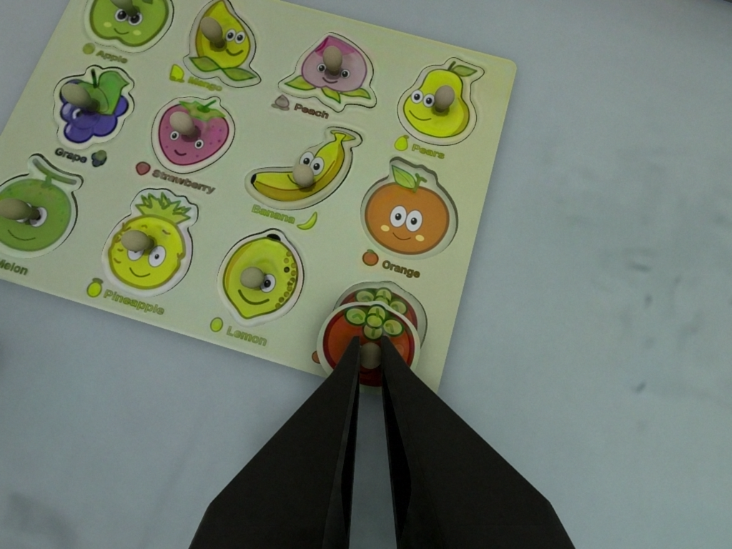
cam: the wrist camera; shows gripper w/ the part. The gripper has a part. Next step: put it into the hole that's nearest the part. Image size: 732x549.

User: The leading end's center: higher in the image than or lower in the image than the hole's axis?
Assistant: Lower

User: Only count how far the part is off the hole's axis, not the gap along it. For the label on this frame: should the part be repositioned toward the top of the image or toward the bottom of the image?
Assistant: Top

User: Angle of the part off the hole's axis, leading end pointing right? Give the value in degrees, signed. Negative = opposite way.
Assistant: +1

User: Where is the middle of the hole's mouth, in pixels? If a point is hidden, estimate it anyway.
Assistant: (379, 323)

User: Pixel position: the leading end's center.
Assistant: (368, 344)

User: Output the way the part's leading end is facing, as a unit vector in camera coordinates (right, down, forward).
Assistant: [0.00, 0.11, 0.99]

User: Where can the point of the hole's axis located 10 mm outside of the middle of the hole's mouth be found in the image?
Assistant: (380, 326)

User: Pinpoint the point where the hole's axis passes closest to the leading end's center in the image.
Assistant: (379, 325)

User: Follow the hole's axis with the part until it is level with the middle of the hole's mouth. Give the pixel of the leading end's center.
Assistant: (368, 342)
